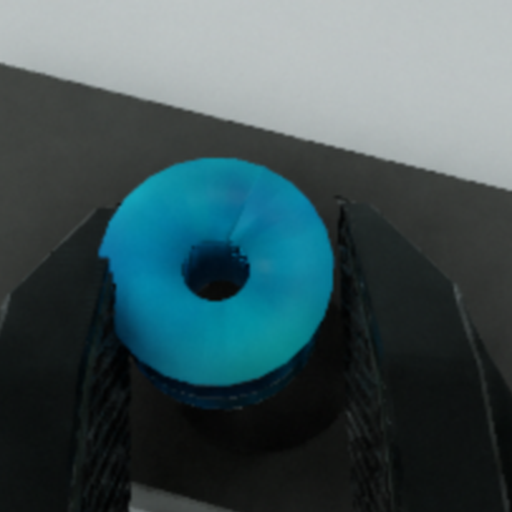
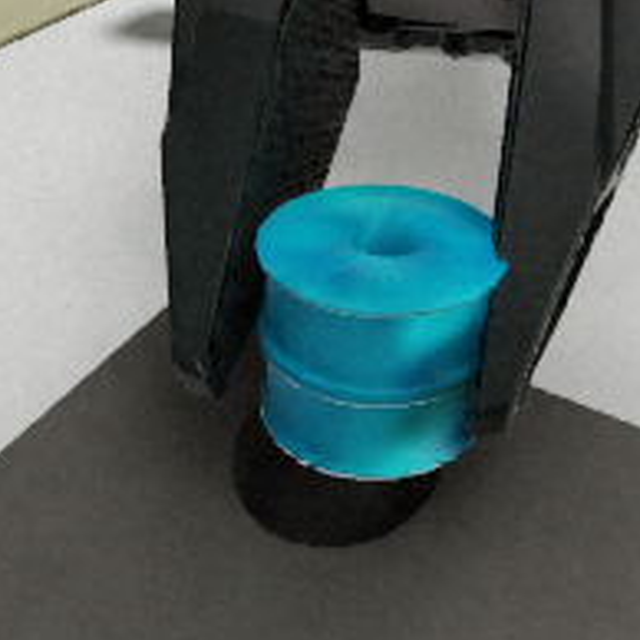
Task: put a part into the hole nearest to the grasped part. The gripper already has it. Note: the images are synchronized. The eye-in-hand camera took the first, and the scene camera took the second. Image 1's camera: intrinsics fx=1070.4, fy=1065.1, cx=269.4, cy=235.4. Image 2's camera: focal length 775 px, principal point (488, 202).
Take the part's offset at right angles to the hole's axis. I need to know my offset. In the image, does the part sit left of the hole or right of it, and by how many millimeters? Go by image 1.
Left of it, 4 mm

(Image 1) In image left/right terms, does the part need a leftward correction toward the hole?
No

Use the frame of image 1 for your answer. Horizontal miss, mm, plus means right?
-4 mm

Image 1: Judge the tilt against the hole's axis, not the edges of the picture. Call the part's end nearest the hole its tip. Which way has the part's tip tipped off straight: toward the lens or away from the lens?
Away from the lens, by 10°.

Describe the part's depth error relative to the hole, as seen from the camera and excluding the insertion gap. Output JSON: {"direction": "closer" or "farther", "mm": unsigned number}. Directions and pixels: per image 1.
{"direction": "farther", "mm": 2}

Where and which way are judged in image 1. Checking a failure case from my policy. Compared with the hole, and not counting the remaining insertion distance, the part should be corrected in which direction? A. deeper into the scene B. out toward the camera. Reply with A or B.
B

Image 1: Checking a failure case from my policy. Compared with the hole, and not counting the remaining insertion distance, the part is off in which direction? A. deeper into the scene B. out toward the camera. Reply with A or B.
A
